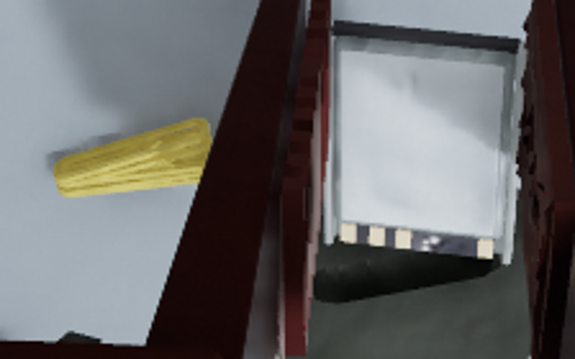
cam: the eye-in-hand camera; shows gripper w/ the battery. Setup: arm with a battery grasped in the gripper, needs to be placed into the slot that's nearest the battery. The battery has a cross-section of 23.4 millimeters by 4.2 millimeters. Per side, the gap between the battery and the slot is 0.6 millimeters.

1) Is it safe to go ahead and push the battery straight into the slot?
Not yet. Tilt the battery's rear end 26 degrees toward the camera, pivoting on its leading end. Roll it 21 degrees counterclockwise, as seen from its rear end. Move the battery 0.15 cm left. Then slide it straight in.

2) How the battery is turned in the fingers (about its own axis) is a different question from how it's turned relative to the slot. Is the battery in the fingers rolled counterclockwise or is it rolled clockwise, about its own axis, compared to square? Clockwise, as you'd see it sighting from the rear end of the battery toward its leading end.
Clockwise
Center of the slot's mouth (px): (406,272)
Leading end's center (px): (418,248)
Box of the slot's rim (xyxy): [310, 239, 500, 303]
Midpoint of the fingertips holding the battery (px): (424,58)
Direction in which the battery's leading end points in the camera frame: [-0.03, 0.81, 0.59]
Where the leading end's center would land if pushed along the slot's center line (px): (418,274)
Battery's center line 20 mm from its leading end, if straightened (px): (419,171)
